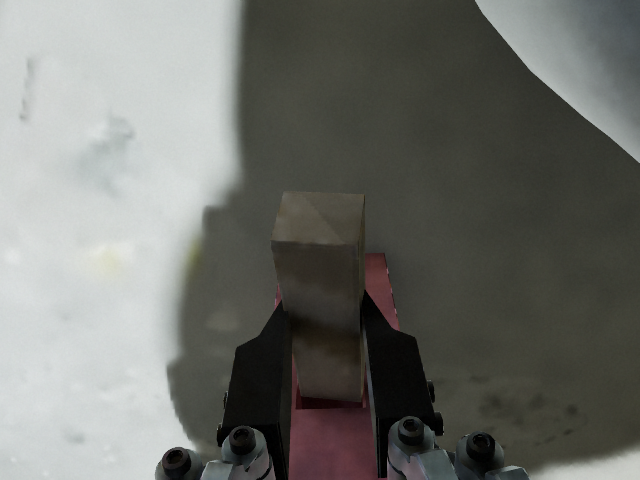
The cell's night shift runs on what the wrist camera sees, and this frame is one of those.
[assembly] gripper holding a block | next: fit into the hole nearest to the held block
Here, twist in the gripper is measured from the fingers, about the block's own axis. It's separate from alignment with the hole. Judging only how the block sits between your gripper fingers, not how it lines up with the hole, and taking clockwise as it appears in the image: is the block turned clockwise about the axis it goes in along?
Yes

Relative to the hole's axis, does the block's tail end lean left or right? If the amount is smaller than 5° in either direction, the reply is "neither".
neither

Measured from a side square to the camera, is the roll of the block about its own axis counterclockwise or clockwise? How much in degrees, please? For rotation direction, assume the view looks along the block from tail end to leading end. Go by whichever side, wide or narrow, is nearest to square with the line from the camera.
12° clockwise

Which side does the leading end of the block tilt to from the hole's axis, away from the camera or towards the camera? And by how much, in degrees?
18° away

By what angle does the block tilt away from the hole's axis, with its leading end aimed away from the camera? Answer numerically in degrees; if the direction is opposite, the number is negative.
18

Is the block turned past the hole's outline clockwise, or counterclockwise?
clockwise

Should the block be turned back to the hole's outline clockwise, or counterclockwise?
counterclockwise
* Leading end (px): (334, 376)
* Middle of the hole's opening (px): (330, 386)
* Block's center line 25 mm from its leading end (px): (330, 340)
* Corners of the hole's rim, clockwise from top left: (298, 367), (362, 365), (366, 407), (295, 409)
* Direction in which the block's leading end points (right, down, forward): [0.07, 0.69, 0.72]
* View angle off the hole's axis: 46°
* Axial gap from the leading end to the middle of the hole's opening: 4.4 mm
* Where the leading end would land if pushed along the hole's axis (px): (334, 385)
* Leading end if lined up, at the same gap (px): (329, 377)
